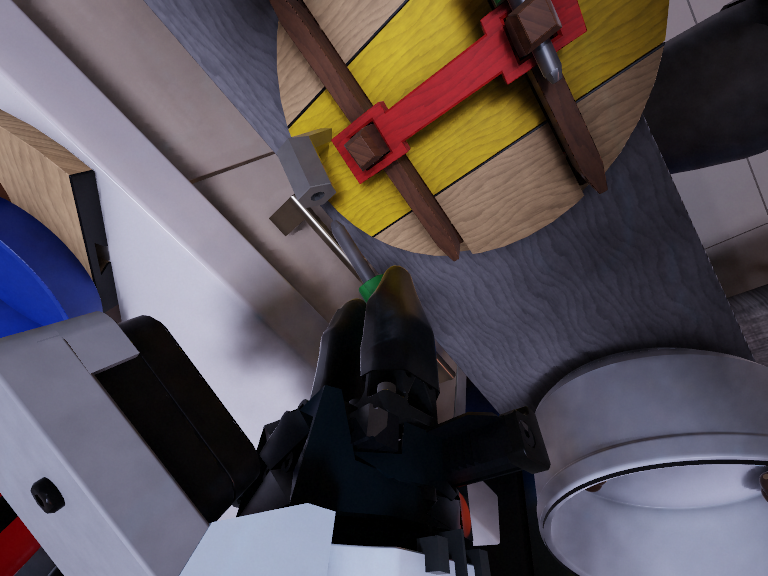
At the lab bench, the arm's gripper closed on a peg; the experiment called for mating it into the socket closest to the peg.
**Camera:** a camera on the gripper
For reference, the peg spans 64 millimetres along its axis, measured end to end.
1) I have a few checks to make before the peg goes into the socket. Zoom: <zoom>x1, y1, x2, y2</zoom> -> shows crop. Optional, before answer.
<zoom>270, 190, 380, 300</zoom>
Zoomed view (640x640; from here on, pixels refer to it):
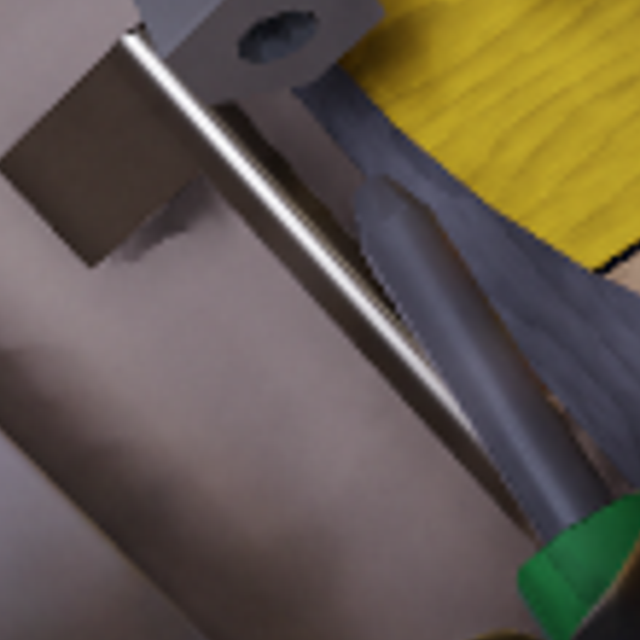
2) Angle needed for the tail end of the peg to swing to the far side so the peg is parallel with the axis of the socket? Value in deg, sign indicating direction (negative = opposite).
+2
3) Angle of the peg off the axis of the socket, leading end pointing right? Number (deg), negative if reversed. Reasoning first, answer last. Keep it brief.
Leading end at [369, 188]
30 mm back along its center line: [538, 457]
If it were straight, that would be at [504, 478]
The difference has a component of 39.9 px right
At about 11.29 px/mm, that's 39.9 / 11.29 = 3.5 mm
Its tail end leans asin(3.5 / 30) = 7° that way, so its leading end points left
=> -7
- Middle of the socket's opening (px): [277, 37]
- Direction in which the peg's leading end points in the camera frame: [-0.53, -0.83, 0.18]
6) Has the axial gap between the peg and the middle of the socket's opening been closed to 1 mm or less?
No
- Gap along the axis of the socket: 17.1 mm
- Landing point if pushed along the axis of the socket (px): [296, 29]
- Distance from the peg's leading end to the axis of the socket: 1.9 mm
